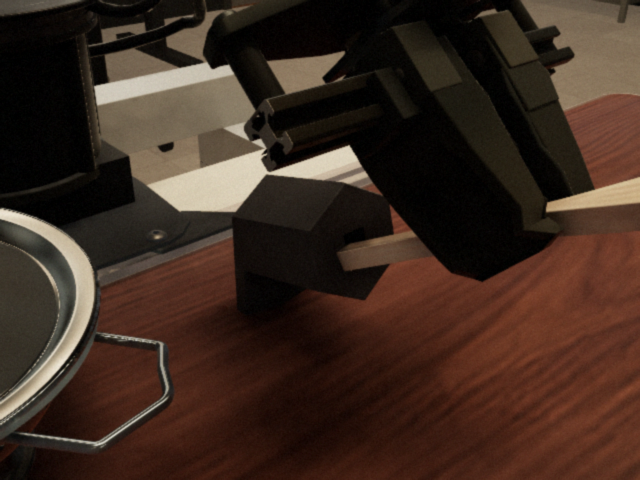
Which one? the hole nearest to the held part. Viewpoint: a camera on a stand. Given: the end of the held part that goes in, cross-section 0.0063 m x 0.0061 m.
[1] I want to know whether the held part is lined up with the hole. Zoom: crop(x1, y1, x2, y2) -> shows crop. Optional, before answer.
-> crop(290, 170, 450, 330)
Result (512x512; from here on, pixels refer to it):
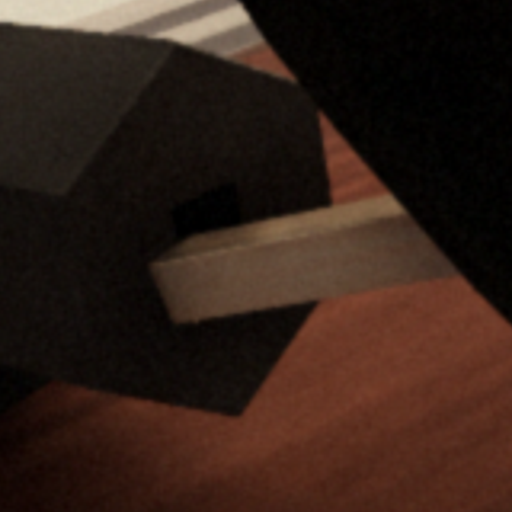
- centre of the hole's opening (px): (210, 234)
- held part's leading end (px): (178, 280)
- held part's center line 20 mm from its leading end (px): (339, 247)
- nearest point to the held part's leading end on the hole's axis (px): (218, 236)
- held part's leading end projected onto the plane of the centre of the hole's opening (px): (170, 279)

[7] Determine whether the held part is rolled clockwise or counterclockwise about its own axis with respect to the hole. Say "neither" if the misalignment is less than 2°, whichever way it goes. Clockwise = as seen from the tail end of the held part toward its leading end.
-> counterclockwise

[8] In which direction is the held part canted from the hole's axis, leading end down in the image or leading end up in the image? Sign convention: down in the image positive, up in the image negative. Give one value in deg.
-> 16

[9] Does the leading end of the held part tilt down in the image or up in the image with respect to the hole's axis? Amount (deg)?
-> down, 16°

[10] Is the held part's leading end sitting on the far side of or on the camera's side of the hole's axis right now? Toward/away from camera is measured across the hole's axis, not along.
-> camera's side

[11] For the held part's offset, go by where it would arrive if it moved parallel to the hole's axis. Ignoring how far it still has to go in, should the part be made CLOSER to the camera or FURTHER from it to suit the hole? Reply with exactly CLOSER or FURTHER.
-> FURTHER

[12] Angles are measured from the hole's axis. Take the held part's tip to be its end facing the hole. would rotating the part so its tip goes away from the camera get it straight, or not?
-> no

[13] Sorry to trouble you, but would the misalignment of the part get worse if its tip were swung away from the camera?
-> Yes

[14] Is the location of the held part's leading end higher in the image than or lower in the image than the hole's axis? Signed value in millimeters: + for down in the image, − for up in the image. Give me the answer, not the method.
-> 4.6
